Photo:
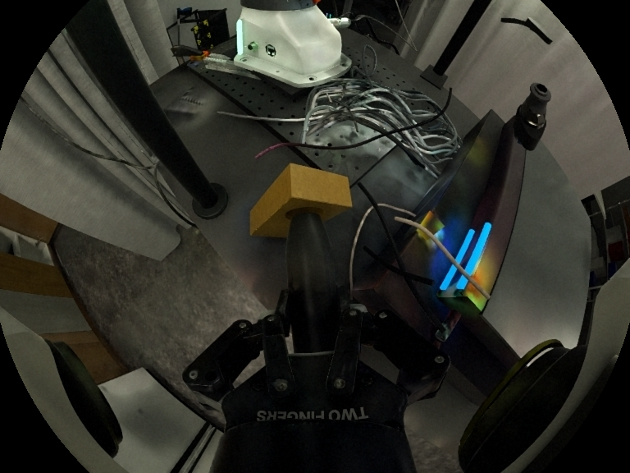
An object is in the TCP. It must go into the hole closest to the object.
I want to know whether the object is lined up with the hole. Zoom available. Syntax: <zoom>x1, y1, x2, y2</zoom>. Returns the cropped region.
<zoom>230, 170, 430, 370</zoom>
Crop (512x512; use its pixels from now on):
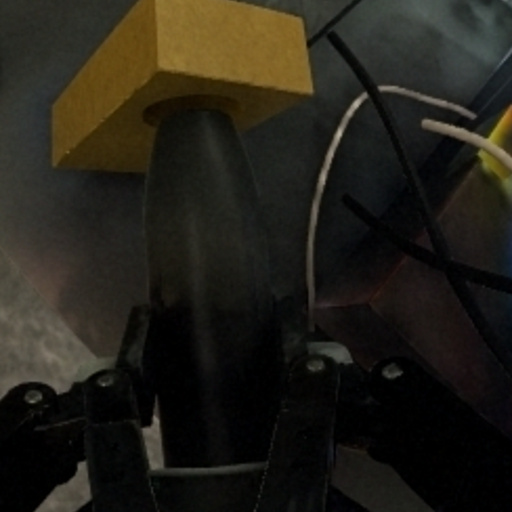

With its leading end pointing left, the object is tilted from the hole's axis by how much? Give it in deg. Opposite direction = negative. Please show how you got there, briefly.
Leading end at [194, 118]
50 mm back along its center line: [207, 269]
If it were straight, that would be at [205, 269]
The difference has a component of 2.0 px right
At about 3.16 px/mm, that's 2.0 / 3.16 = 0.6 mm
Its rear end leans asin(0.6 / 50) = 1° that way, so its leading end points left
Final answer: +1

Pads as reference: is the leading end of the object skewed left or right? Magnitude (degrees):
1° left

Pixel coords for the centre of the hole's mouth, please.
[192, 113]

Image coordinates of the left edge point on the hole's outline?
[140, 117]

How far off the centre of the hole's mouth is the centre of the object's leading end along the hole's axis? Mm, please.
2.6 mm

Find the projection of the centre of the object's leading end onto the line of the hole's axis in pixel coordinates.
[193, 121]
